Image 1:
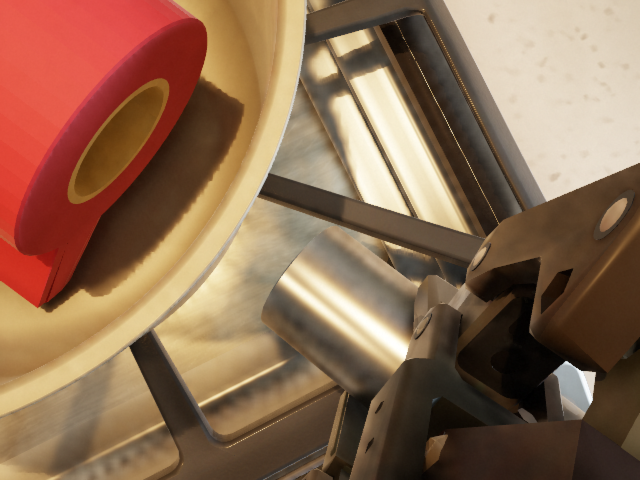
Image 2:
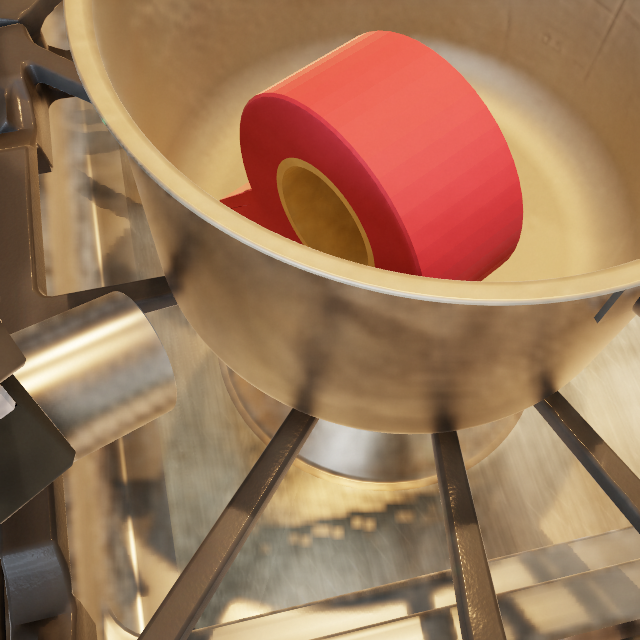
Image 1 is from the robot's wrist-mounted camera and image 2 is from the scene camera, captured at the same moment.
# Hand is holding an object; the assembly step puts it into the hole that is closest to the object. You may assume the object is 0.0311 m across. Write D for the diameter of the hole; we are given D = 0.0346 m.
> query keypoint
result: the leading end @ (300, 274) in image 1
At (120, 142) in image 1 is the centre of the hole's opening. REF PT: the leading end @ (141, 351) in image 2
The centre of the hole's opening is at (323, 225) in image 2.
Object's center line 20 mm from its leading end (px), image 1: (361, 322)
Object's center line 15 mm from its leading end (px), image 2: (82, 379)
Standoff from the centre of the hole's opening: 57.0 mm
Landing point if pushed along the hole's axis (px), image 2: (324, 227)
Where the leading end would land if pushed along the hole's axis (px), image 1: (122, 140)
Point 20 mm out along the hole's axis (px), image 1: (183, 189)

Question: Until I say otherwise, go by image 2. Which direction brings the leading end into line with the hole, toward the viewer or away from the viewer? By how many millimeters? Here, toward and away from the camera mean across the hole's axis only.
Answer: 0.0 mm

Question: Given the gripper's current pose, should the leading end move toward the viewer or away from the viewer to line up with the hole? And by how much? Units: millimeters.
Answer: 0.0 mm

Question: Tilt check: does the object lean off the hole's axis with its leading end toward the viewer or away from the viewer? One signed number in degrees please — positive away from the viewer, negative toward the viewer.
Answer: 11

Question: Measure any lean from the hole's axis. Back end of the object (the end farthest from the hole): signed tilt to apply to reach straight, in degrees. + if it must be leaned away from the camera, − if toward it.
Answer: 11°
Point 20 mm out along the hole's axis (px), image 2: (263, 266)
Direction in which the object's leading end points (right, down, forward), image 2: [0.76, -0.40, 0.52]
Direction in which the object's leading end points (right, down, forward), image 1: [-0.77, -0.59, 0.24]

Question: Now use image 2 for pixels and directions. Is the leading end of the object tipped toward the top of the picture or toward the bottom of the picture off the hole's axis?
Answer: Down

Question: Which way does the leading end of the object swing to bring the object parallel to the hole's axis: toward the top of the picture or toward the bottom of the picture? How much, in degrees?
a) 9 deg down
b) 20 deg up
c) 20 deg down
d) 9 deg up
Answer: d

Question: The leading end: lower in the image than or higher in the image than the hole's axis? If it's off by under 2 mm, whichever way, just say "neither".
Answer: neither
